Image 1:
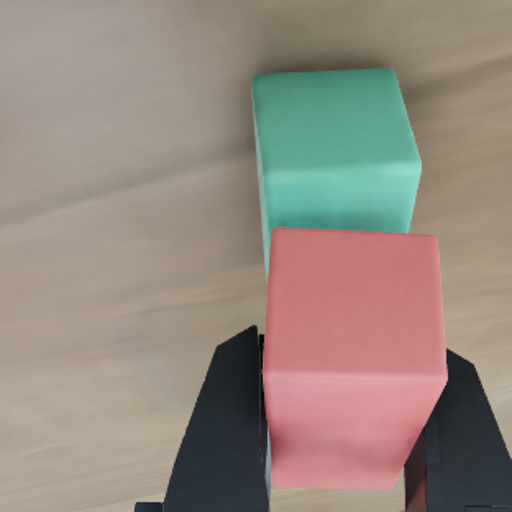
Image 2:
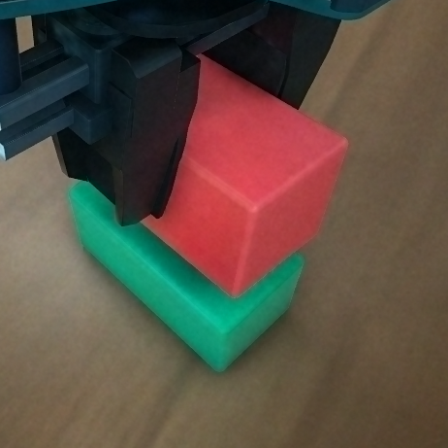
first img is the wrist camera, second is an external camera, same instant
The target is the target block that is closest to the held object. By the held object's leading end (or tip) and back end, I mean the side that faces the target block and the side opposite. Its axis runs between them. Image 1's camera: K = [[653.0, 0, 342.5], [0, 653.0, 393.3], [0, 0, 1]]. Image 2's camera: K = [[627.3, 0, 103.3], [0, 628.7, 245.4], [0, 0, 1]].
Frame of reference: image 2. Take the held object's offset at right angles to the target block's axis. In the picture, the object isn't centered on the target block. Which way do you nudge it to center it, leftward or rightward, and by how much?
Leftward, 0.9 mm
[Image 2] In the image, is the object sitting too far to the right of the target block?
Yes
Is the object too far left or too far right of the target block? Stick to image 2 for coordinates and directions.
right
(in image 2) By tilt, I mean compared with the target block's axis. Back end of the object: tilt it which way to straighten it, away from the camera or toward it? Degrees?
Toward the camera, 9°
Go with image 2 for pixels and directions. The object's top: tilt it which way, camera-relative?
Toward the camera.
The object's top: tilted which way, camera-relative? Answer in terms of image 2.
Away from the camera.
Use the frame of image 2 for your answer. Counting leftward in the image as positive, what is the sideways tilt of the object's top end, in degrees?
-4°
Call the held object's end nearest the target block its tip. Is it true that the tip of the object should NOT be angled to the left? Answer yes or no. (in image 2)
yes
